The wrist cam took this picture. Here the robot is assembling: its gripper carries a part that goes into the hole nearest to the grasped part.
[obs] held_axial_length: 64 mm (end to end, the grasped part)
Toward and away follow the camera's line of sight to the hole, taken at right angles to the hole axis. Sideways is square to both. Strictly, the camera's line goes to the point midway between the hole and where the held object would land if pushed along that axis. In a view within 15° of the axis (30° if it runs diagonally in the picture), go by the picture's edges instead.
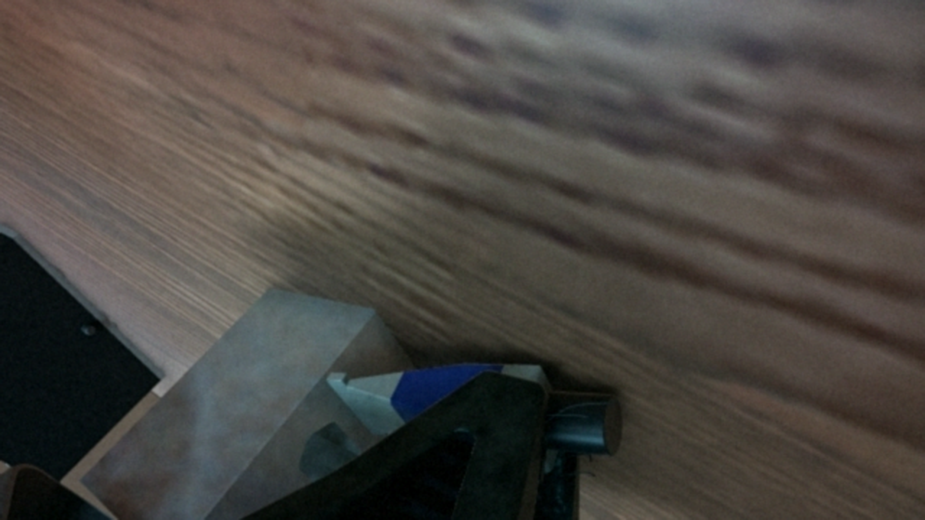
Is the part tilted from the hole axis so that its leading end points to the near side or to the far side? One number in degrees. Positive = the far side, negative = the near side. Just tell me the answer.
-3.7
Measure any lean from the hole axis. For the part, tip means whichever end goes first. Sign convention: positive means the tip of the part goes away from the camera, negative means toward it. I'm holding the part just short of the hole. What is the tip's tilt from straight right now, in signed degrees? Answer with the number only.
-3.7
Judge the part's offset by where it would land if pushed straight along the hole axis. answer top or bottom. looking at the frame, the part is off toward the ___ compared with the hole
top
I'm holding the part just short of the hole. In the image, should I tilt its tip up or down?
Up
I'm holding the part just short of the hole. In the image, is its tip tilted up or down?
Down
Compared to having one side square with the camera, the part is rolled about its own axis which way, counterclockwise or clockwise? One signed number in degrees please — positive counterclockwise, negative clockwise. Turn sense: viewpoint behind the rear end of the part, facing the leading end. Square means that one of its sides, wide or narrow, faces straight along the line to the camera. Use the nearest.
-32.3
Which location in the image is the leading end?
(352, 404)
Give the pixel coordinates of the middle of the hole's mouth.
(335, 463)
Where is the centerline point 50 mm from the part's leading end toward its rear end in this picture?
(543, 419)
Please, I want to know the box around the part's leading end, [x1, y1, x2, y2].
[325, 371, 376, 434]
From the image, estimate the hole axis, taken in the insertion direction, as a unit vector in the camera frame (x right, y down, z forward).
[-0.75, -0.08, 0.65]
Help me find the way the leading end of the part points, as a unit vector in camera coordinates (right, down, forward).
[-0.85, 0.07, 0.53]
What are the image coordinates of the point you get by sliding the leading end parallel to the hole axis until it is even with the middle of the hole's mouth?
(346, 402)
